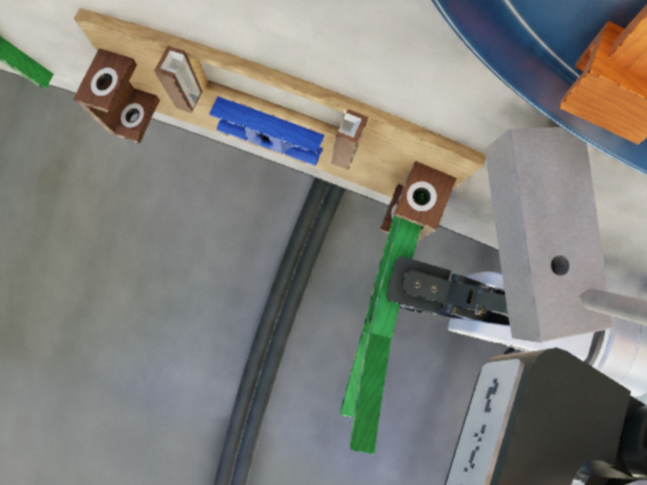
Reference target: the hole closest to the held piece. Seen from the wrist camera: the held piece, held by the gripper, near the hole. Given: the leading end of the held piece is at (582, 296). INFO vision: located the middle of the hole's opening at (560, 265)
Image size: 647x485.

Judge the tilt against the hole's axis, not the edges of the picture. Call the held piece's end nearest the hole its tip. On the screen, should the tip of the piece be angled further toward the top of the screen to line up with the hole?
No
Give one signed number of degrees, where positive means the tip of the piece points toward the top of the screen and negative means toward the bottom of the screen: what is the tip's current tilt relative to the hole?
7
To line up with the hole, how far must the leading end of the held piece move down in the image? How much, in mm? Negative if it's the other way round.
-15.0
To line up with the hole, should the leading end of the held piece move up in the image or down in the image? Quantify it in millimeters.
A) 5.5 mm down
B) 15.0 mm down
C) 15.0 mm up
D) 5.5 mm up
C
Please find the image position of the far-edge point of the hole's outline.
(569, 264)
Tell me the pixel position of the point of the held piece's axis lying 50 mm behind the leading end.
(645, 312)
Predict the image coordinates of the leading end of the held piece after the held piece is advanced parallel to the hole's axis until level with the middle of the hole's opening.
(561, 297)
